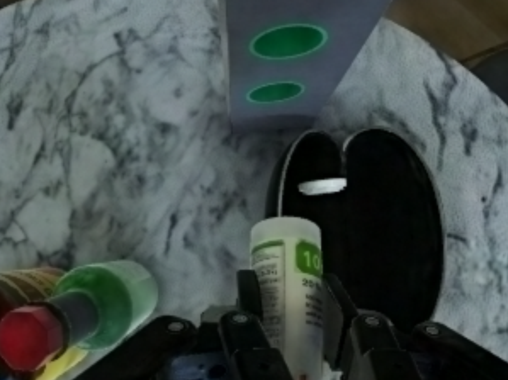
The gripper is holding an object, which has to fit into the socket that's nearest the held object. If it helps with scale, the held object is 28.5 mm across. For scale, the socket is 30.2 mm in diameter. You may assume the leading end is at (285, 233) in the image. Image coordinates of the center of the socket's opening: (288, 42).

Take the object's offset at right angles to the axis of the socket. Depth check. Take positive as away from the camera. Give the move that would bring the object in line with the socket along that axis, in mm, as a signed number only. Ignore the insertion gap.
-3.1

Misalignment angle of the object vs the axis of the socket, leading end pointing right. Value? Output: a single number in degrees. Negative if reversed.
+5

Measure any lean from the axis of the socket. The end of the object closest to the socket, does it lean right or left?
It leans right.

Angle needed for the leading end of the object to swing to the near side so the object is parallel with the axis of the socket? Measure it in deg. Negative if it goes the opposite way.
+26

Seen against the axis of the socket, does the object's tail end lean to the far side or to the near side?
near side

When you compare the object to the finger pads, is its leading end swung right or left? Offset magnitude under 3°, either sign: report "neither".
neither

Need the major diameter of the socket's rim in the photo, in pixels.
70 px

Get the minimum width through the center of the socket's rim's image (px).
29 px

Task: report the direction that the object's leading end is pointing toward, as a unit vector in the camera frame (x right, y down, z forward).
[0.07, -0.91, 0.40]

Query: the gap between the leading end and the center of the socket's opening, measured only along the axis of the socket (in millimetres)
80.1 mm

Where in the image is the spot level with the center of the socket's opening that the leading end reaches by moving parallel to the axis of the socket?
(255, 51)

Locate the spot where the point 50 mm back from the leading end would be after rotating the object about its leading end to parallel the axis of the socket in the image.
(299, 352)
